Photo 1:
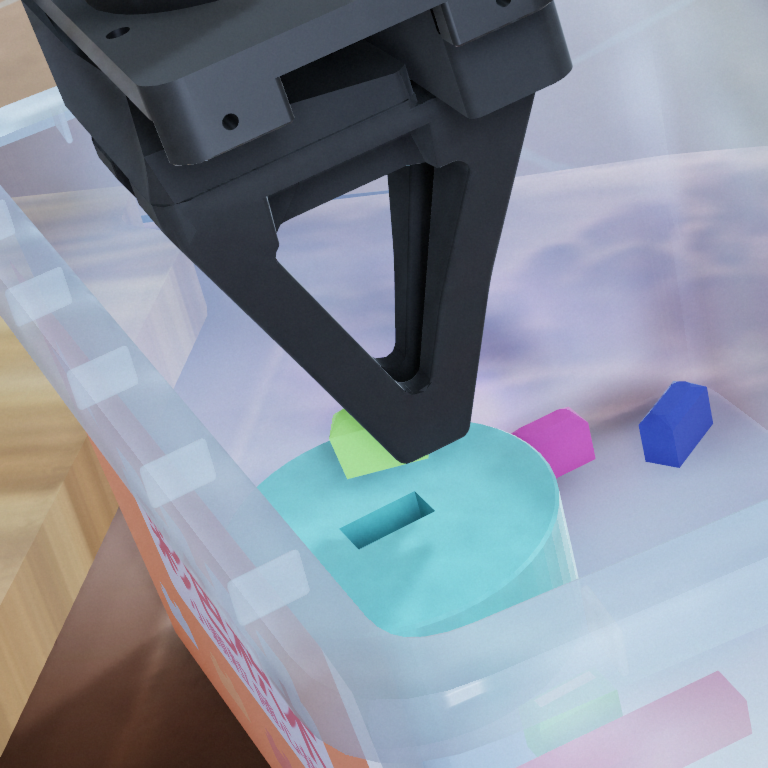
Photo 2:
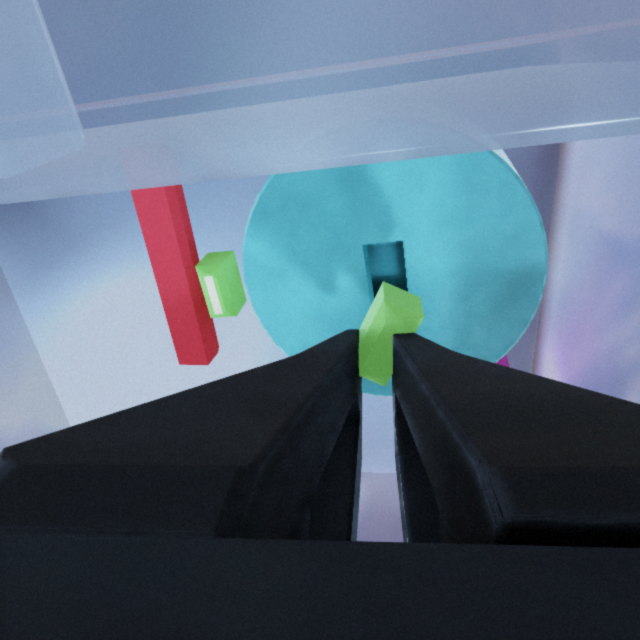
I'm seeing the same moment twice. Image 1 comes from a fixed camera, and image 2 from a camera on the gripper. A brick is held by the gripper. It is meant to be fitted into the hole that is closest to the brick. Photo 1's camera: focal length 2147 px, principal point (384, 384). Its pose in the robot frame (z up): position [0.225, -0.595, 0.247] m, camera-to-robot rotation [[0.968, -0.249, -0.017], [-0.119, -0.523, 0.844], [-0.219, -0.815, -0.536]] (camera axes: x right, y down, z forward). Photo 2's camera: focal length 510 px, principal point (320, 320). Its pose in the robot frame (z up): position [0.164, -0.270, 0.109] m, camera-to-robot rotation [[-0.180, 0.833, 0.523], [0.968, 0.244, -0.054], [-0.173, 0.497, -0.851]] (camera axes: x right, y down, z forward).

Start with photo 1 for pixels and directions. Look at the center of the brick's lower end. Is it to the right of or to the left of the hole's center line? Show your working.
Leading end at (389, 456), hole at (387, 519)
Gap along the axis ≈ 13.2 mm
Pushed straight in, it lands at (404, 511)
Its miss has a component of 18.8 px to the right
Scale that way ≈ 5.24 px/mm
Offset = 18.8 / 5.24 = 3.6 mm
=> right
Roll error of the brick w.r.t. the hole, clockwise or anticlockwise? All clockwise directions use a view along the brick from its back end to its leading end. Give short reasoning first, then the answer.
Across its leading end, its midline runs from (349, 467) to (429, 446)
Matched to the hole, that would run from (353, 478) to (424, 435)
So it's rolled about 32° clockwise
=> clockwise
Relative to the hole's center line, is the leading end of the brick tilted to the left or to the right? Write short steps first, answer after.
Leading end at (389, 456)
10 mm back along its center line: (370, 414)
If it were straight, that would be at (377, 413)
The difference has a component of 6.6 px to the left
At about 5.4 px/mm, that's 6.6 / 5.4 = 1.2 mm
Its back end leans asin(1.2 / 10) = 7° that way, so its leading end points to the right
=> right
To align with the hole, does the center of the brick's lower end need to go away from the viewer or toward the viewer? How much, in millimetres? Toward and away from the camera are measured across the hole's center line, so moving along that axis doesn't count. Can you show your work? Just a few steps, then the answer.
Photo 1: leading end at (389, 456), hole at (387, 519)
Photo 2: leading end at (383, 323), hole at (386, 278)
Let g be the gap along the axis, d the offset away from photo 1's camera, and s the offset to the right in photo 1
s ≈ 3.6 mm
In photo 1 it looks 11.3 mm out along the axis: 0.81 g + 0.59 d = 11.3
In photo 2 it looks 0.7 mm across the axis (right is positive): 1.0 d - 0.09 s = 0.7
Solving: g = 13.2 mm, d = 1.0 mm
=> toward, 1.0 mm
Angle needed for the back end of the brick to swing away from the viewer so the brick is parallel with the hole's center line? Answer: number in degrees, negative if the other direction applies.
-3
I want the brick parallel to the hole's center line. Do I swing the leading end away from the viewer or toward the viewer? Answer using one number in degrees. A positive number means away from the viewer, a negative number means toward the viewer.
3
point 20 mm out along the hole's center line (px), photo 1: (363, 435)
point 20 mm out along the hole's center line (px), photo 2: (380, 324)
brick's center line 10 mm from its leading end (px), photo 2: (384, 345)
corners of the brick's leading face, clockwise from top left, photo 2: (383, 281), (420, 297), (384, 362), (349, 348)
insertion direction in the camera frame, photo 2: [0.17, -0.50, 0.85]
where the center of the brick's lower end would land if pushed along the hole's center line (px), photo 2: (387, 293)
